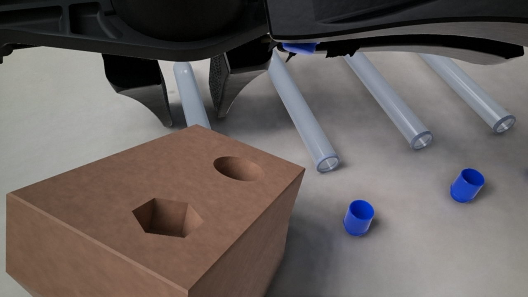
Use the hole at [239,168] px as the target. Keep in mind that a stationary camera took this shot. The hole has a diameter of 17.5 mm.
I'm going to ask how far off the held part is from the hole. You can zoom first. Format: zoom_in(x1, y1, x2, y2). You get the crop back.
zoom_in(170, 40, 360, 230)
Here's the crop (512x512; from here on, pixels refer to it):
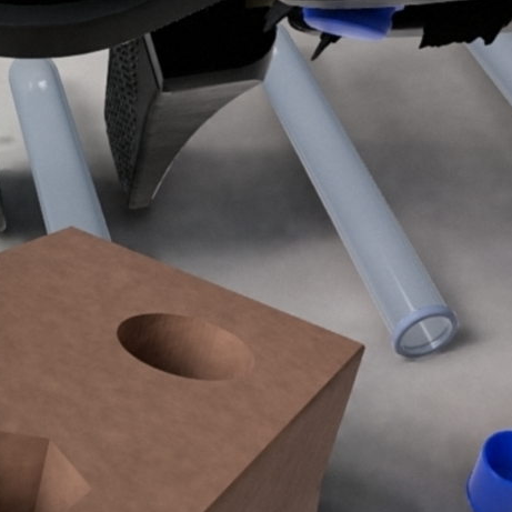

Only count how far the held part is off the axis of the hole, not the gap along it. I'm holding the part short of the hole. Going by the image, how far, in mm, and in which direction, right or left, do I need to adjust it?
8.6 mm, left

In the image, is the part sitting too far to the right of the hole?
Yes
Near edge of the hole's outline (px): [175, 375]

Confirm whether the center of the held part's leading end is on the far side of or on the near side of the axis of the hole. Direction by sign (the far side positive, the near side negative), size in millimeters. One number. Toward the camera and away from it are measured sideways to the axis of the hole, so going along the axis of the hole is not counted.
10.9

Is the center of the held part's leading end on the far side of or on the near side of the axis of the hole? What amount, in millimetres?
10.9 mm to the far side

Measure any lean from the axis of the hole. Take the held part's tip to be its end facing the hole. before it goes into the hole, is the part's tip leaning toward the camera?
yes

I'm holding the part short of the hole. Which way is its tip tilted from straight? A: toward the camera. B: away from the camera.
A

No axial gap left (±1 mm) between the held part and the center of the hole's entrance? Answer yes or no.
No
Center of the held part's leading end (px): [344, 31]

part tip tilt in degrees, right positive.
3

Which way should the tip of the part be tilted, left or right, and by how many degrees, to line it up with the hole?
Left, 3 degrees
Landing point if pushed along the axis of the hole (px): [259, 329]
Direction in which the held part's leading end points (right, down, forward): [-0.21, 0.97, 0.12]
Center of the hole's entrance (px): [186, 345]
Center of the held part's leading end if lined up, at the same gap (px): [269, 22]
